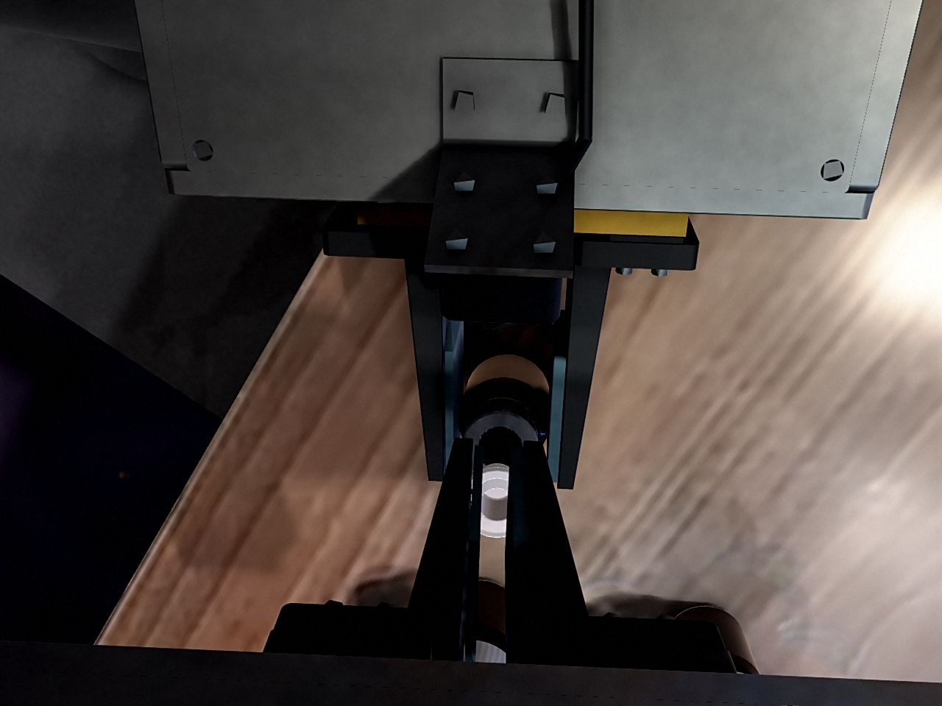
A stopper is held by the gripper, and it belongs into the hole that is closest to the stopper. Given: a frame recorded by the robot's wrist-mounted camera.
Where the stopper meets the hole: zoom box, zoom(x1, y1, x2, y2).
zoom(420, 400, 580, 560)
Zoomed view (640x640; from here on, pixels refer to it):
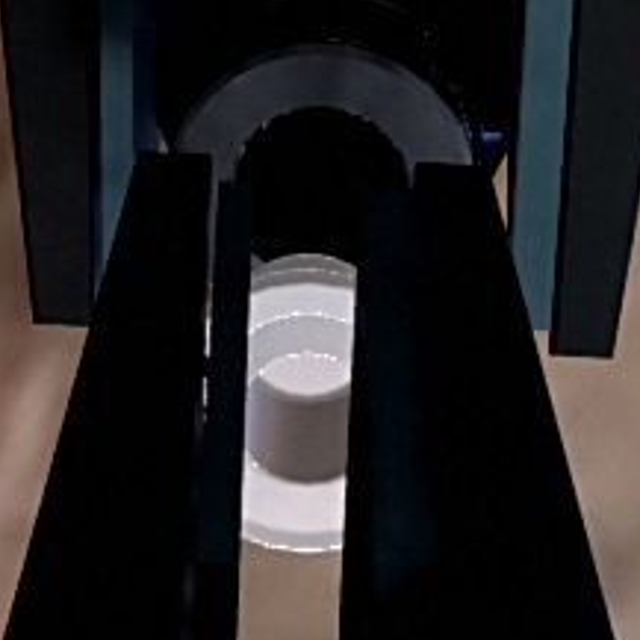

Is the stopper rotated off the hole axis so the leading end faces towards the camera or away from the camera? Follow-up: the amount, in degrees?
towards, 1 degree

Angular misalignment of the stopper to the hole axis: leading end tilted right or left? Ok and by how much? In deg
left, 3 degrees

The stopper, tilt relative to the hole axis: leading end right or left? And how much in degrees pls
left, 3 degrees

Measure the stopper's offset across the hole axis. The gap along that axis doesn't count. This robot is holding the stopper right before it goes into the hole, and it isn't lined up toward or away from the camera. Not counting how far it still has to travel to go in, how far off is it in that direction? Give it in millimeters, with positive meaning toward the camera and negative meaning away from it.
-6.3 mm

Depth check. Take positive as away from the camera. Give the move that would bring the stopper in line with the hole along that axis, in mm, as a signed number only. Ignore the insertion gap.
-6.3
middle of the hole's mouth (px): (320, 194)
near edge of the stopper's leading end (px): (318, 251)
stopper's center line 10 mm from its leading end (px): (307, 401)
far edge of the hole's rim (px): (308, 276)
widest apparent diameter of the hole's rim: 178 px
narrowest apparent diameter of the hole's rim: 164 px
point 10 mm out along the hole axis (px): (311, 256)
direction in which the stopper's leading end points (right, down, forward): [0.03, -0.28, 0.96]
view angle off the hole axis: 22 degrees
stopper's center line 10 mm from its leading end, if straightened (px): (298, 398)
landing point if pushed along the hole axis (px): (313, 289)
